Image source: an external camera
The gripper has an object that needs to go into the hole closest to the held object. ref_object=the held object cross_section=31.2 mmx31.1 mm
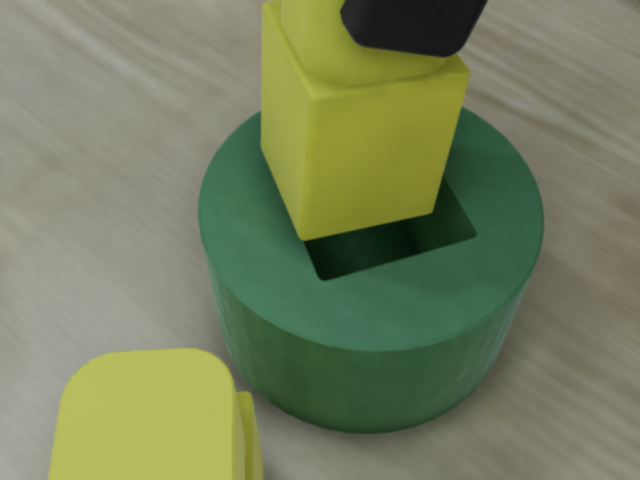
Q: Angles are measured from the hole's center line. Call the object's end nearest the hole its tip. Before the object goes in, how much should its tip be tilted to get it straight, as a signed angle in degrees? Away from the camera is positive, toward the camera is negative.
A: +4°
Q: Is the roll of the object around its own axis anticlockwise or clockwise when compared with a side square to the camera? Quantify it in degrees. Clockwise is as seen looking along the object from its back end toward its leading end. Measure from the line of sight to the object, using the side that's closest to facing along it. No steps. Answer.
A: 26° anticlockwise
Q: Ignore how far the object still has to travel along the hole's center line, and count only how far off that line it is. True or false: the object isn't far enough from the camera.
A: False
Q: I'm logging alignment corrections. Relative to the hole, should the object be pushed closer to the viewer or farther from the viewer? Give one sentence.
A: It should be pushed closer to the viewer.
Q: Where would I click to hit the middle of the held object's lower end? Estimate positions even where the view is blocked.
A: (344, 178)
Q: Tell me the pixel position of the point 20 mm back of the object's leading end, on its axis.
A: (353, 109)
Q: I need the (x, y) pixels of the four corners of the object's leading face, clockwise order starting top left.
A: (259, 145), (381, 123), (434, 213), (300, 242)
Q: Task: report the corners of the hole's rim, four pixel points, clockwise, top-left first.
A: (269, 159), (412, 124), (479, 236), (320, 282)
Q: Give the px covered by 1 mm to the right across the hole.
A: 4.4
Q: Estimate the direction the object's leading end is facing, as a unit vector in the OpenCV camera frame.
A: [-0.07, 0.65, 0.76]
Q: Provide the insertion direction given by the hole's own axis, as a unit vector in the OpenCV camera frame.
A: [0.00, 0.60, 0.80]
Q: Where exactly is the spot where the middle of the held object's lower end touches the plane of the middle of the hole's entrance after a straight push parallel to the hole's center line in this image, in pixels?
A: (343, 186)
